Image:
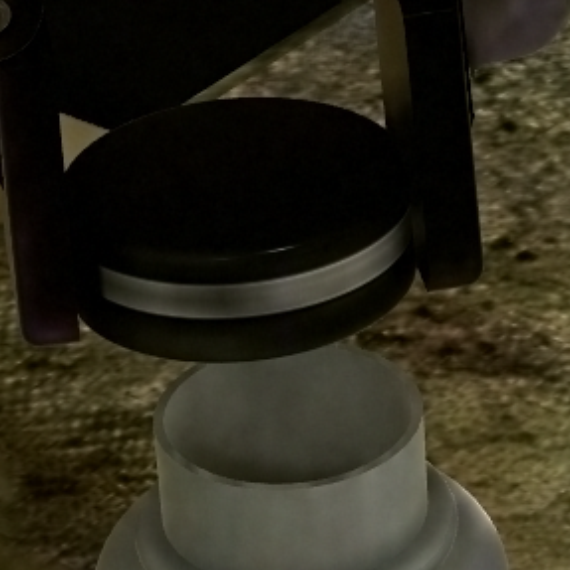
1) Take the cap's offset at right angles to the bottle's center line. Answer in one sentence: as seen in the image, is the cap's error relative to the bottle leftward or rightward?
Its error is leftward.

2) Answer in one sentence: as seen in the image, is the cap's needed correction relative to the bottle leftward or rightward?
Its needed correction is rightward.

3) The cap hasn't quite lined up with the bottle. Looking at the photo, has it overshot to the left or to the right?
It has overshot to the left.

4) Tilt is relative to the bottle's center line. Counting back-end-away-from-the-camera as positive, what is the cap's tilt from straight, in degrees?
4 degrees

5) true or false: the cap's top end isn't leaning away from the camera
false

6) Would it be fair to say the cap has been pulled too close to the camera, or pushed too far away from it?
pushed
